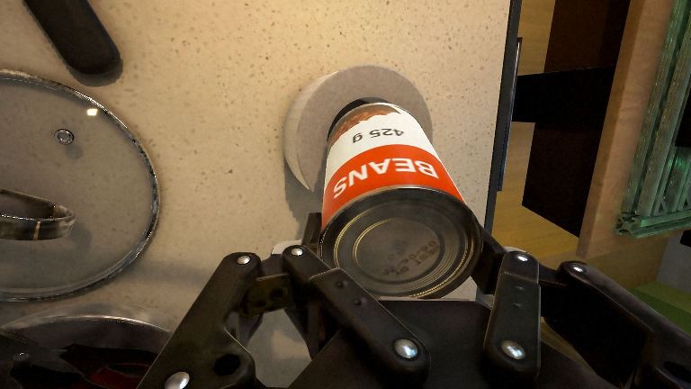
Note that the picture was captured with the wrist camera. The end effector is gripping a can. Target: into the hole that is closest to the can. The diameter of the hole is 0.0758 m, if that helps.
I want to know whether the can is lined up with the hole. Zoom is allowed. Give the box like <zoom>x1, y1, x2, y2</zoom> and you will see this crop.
<zoom>270, 0, 650, 380</zoom>
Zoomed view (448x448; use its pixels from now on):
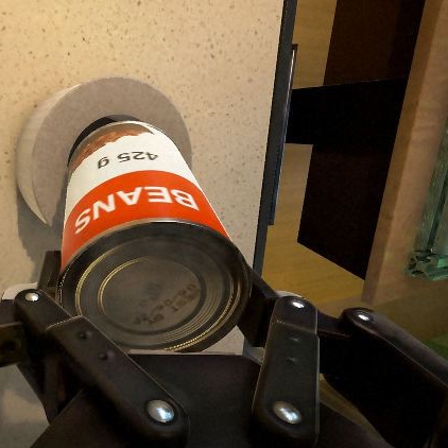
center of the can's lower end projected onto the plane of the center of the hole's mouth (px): (111,174)
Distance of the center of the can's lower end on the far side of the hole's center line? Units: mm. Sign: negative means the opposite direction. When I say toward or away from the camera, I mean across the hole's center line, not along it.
-4
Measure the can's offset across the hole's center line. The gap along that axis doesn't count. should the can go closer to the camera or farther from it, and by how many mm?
farther from the camera, 4 mm
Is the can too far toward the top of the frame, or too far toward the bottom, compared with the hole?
Too far toward the bottom
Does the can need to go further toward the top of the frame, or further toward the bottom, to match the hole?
Further toward the top
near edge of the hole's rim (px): (68,158)
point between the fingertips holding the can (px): (138,262)
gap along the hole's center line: 22 mm
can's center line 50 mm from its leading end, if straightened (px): (168,190)
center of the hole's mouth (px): (118,170)
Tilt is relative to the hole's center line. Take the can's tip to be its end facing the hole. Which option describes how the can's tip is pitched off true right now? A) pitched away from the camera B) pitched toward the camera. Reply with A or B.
A
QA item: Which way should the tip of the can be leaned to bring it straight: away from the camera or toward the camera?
The tip should be leaned 15° toward the camera.
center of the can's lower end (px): (125,178)
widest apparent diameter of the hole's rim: 110 px
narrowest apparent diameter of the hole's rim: 97 px
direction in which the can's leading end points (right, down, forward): [-0.01, -0.55, 0.84]
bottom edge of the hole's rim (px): (104,222)
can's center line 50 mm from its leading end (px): (134,219)
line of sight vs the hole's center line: 26 degrees
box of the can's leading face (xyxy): [67, 120, 183, 227]
